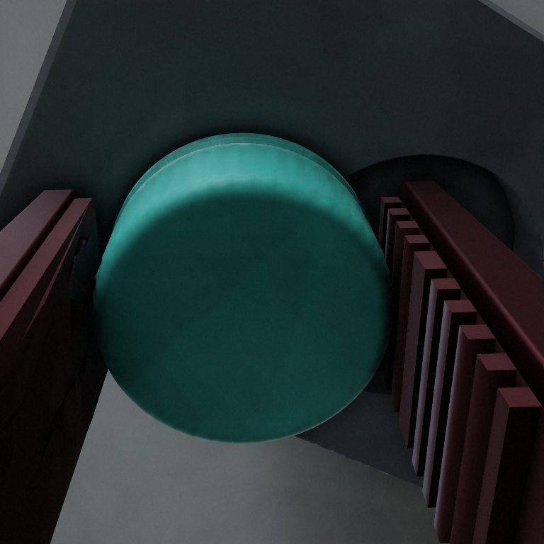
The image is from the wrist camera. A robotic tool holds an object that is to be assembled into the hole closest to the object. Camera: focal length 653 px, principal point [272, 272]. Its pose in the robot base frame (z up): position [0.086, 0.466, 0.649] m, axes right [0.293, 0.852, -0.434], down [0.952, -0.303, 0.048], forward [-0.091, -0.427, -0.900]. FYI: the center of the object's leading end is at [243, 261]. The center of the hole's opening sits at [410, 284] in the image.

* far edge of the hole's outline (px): [434, 389]
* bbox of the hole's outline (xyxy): [278, 154, 542, 394]
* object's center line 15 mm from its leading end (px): [245, 317]
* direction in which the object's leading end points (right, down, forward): [-0.05, -0.41, 0.91]
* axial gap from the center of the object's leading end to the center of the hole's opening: 0.001 m
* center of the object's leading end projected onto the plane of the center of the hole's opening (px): [243, 259]
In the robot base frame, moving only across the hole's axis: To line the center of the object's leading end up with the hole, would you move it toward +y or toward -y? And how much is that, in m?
+y, 0.017 m
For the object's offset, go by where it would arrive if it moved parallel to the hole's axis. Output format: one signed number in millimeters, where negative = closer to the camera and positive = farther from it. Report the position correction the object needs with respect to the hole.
10
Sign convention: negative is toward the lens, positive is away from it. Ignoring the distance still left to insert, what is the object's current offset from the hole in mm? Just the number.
-10
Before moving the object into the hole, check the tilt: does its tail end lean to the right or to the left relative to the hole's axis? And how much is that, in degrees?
right, 1°
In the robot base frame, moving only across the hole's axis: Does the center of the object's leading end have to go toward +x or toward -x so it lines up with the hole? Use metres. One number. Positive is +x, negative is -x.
+0.009
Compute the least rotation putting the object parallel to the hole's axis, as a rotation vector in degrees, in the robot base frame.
[1, 0, -1]
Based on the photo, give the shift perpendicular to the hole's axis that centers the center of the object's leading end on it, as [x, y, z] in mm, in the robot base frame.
[9.5, 16.8, -11.8]
